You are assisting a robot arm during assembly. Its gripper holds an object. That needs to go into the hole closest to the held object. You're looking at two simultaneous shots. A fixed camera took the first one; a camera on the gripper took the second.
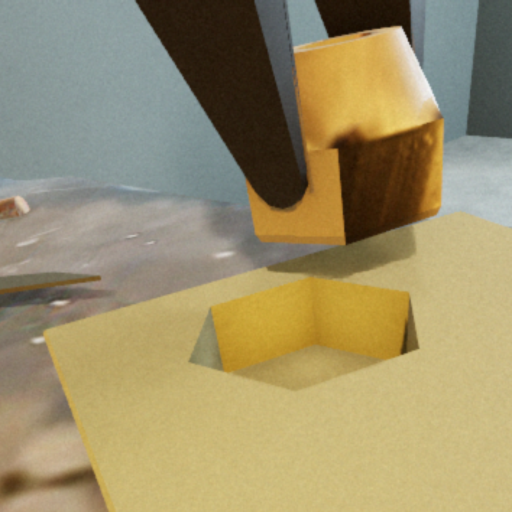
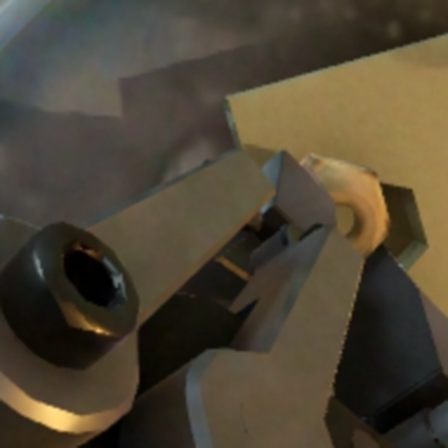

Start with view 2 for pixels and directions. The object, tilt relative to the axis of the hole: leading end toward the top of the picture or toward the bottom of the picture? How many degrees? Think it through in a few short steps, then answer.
Leading end at [324, 209]
10 mm back along its center line: [332, 218]
If it were straight, that would be at [334, 216]
The difference has a component of 2.1 px toward the bottom of the picture
At about 4.46 px/mm, that's 2.1 / 4.46 = 0.5 mm
Its rear end leans asin(0.5 / 10) = 3° that way, so its leading end points toward the top of the picture
Answer: Up, 3°
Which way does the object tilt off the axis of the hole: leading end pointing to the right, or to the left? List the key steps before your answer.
Leading end at [324, 209]
10 mm back along its center line: [332, 218]
If it were straight, that would be at [334, 216]
The difference has a component of 1.7 px to the left
At about 4.47 px/mm, that's 1.7 / 4.47 = 0.4 mm
Its rear end leans asin(0.4 / 10) = 2° that way, so its leading end points to the right
Answer: Right
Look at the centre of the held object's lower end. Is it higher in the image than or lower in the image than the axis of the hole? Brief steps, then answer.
Leading end at [324, 209], hole at [368, 237]
Gap along the axis ≈ 8.6 mm
Pushed straight in, it lands at [317, 203]
Its miss has a component of 36.0 px toward the top of the picture
Scale that way ≈ 3.9 px/mm
Offset = 36.0 / 3.9 = 9.2 mm
Answer: Higher
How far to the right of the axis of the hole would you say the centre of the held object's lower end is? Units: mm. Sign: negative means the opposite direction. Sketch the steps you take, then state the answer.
Leading end at [324, 209], hole at [368, 237]
Gap along the axis ≈ 8.6 mm
Pushed straight in, it lands at [317, 203]
Its miss has a component of 51.2 px to the left
Scale that way ≈ 3.9 px/mm
Offset = 51.2 / 3.9 = 13.1 mm
Answer: -13.1
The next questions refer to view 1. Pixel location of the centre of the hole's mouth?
[304, 325]
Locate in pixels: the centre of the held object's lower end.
[347, 214]
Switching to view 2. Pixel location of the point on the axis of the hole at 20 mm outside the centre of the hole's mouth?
[393, 254]
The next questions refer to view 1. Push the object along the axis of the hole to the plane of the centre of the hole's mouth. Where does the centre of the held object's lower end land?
[349, 278]
